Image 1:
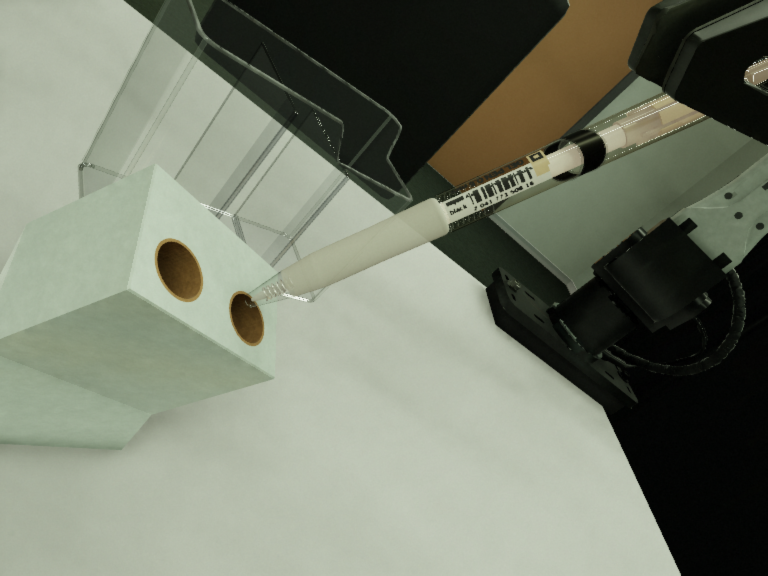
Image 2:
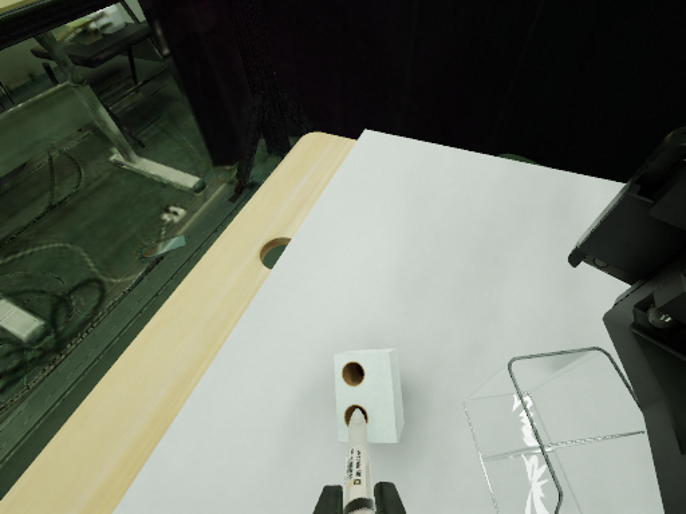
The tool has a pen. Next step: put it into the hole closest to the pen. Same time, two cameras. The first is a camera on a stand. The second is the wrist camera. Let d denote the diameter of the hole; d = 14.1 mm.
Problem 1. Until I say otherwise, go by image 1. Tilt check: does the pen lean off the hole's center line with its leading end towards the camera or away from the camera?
Towards
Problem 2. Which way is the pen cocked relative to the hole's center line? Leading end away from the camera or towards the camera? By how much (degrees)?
14° towards
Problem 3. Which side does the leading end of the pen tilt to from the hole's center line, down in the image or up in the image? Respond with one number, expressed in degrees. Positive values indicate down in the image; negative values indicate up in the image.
5
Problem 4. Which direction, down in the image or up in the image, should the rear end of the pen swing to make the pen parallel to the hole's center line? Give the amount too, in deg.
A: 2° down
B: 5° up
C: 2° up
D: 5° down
D
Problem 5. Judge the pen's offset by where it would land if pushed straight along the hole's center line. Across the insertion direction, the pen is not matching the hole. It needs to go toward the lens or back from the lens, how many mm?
Back from the lens, 2.0 mm.
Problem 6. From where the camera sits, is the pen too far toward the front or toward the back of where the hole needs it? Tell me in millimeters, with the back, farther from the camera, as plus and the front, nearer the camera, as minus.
-2.0 mm
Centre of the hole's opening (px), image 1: x=247, y=318
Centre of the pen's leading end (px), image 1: x=247, y=302
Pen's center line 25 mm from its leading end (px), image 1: x=331, y=264
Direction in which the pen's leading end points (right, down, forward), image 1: [-0.91, 0.40, 0.06]
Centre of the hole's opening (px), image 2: x=355, y=417
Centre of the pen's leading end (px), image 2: x=357, y=411
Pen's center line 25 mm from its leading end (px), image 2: x=357, y=428
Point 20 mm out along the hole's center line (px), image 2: x=347, y=426
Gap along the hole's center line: 2.8 mm
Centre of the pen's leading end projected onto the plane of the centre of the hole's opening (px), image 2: x=358, y=410
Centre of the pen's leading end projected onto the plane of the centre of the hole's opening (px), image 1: x=238, y=305
